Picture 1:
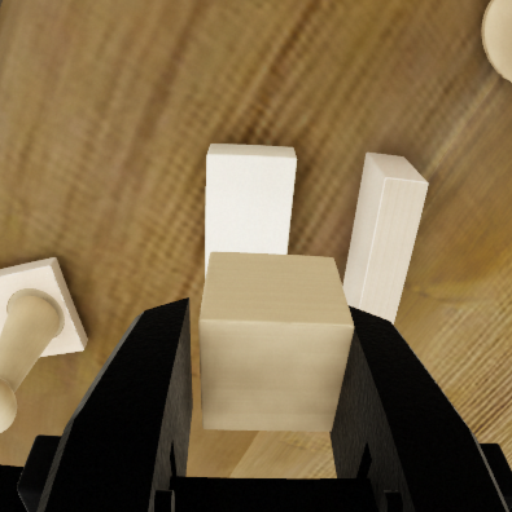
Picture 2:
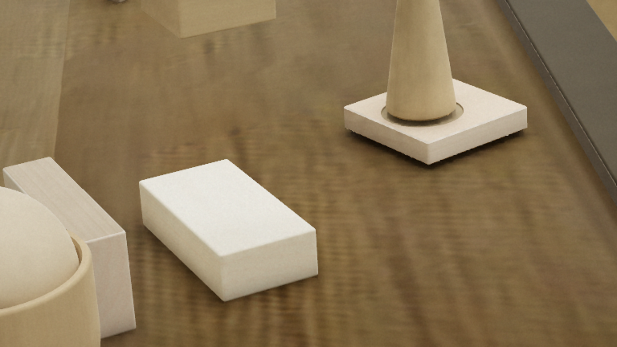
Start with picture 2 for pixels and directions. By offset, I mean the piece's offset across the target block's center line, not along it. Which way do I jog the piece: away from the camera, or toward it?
away
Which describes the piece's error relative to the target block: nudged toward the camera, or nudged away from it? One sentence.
It's nudged toward the camera.
